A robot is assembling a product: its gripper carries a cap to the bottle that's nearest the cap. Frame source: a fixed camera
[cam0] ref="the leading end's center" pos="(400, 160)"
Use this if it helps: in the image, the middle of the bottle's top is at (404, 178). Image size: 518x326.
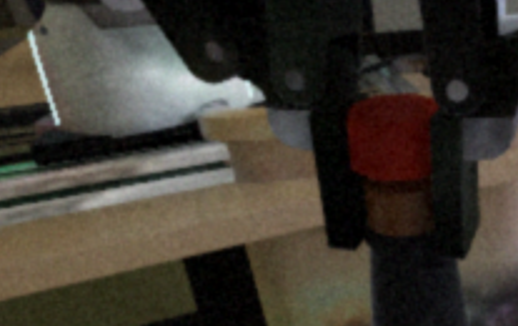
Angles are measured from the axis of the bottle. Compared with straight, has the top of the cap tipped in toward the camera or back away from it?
It has tipped 6 degrees in toward the camera.

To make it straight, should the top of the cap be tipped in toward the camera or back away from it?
It should be tipped 6 degrees back away from the camera.

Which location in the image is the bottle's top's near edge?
(406, 193)

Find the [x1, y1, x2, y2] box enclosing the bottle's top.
[363, 164, 444, 194]

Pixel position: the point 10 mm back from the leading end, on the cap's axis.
(396, 122)

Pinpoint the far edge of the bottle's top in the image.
(402, 165)

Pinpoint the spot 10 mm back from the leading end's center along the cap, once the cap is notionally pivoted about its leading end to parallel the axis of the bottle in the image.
(395, 121)

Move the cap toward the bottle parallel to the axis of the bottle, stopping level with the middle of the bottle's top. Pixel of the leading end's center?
(402, 176)
